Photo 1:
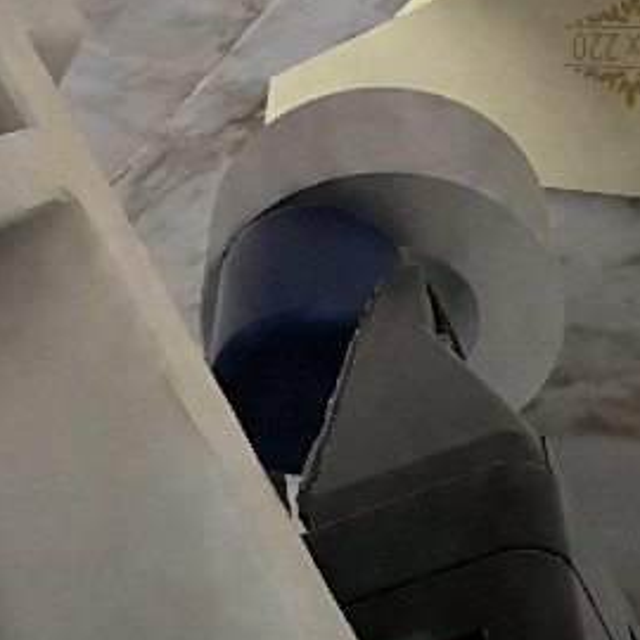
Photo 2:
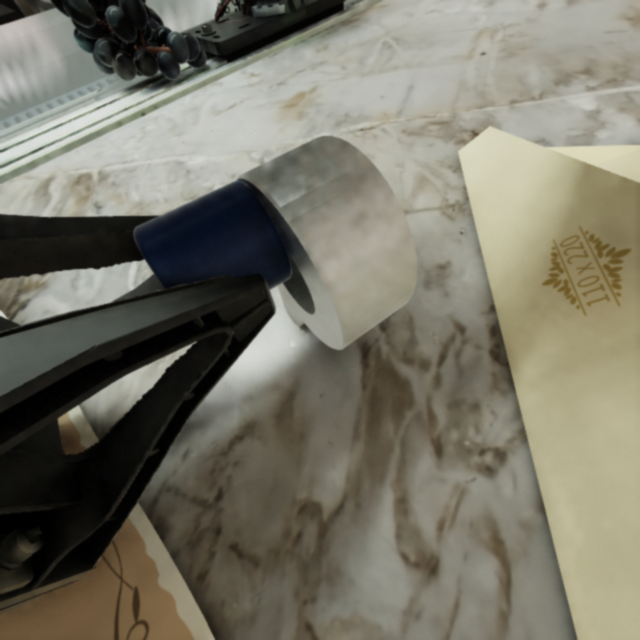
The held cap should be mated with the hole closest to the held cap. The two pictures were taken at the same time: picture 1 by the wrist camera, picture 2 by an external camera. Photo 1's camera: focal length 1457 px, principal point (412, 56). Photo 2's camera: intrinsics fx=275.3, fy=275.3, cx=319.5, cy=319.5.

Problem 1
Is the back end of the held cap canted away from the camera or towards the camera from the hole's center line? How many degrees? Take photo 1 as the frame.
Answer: towards, 2°
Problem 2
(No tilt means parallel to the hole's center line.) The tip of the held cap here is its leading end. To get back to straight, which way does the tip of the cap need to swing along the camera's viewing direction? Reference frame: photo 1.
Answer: Toward the camera
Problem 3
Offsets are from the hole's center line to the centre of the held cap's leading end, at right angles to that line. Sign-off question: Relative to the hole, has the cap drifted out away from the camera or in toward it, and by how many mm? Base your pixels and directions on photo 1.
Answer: In toward the camera, 8.3 mm
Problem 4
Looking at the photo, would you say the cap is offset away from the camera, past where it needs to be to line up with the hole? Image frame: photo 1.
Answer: No
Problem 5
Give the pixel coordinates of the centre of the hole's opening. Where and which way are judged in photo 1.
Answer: (384, 325)
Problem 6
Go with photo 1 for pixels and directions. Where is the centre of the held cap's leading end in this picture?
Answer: (315, 283)
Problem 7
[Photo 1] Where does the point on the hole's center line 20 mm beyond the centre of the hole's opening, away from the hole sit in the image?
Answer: (388, 421)
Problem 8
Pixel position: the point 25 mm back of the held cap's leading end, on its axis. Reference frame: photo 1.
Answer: (310, 400)
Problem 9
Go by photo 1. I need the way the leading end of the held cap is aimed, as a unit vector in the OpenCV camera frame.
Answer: [-0.04, -0.44, 0.90]
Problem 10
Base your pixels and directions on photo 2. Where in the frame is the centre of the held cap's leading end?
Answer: (263, 233)
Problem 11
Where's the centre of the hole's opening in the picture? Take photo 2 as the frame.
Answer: (286, 273)
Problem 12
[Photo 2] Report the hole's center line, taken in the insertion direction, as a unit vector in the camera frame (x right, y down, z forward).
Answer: [0.81, -0.54, 0.22]
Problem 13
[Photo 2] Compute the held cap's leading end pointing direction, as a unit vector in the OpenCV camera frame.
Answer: [0.81, -0.53, 0.24]
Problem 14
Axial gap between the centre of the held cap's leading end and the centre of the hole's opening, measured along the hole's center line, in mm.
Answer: 0.9 mm
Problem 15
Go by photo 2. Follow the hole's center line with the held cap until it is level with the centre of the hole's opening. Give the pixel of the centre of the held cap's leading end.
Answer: (266, 231)
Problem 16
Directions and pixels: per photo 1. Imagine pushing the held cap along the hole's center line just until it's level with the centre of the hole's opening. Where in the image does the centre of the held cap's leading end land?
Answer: (315, 279)
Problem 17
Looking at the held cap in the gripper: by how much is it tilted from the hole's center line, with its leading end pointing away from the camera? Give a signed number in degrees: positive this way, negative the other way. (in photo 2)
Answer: 1
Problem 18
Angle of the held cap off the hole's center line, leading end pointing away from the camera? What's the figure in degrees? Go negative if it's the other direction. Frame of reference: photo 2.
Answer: 1
